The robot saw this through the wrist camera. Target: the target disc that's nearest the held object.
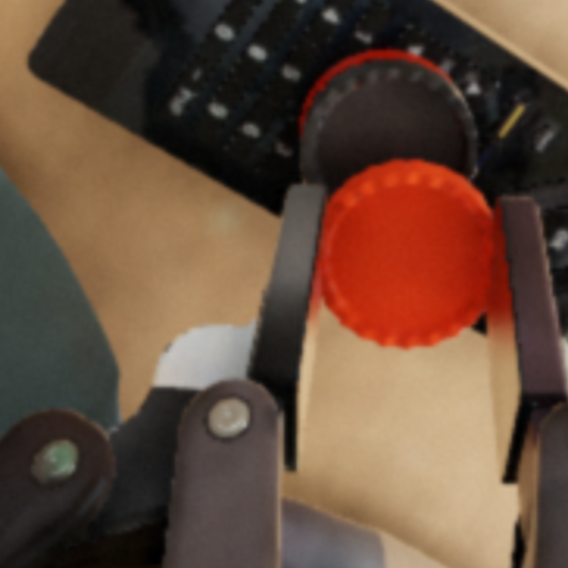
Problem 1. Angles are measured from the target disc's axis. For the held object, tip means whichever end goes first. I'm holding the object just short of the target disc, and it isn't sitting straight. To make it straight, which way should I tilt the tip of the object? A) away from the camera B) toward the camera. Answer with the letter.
B
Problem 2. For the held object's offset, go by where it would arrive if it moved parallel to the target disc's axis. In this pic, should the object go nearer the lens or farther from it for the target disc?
Nearer
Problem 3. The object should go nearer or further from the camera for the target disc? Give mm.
Nearer, 15.8 mm.
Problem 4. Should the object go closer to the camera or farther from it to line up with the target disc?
Closer
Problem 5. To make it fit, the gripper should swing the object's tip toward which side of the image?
Left
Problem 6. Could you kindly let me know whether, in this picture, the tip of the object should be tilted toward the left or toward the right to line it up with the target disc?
The tip should be tilted toward the left.
